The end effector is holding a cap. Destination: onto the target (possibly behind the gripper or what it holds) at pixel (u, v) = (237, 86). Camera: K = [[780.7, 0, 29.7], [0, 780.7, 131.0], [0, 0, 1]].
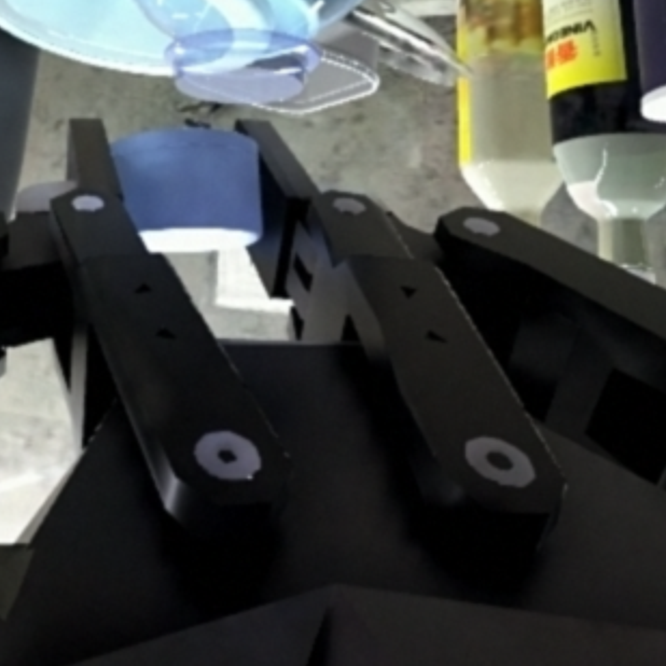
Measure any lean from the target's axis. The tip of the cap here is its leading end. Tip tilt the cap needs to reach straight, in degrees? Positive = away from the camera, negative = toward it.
-3°

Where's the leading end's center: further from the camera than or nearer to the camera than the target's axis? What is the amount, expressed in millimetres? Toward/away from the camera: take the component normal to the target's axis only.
0.0 mm

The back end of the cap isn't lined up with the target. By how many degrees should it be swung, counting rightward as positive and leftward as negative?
-6°

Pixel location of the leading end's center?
[179, 149]

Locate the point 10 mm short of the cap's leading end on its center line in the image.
[182, 198]

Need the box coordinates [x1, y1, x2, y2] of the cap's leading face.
[104, 127, 257, 168]

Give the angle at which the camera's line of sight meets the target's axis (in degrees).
73

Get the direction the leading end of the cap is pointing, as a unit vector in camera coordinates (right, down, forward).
[0.00, -0.96, 0.29]

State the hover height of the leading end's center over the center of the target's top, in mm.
13.6

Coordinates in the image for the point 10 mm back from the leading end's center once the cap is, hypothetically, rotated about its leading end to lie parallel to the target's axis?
[176, 198]

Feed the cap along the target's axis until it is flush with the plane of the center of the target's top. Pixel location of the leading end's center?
[183, 85]
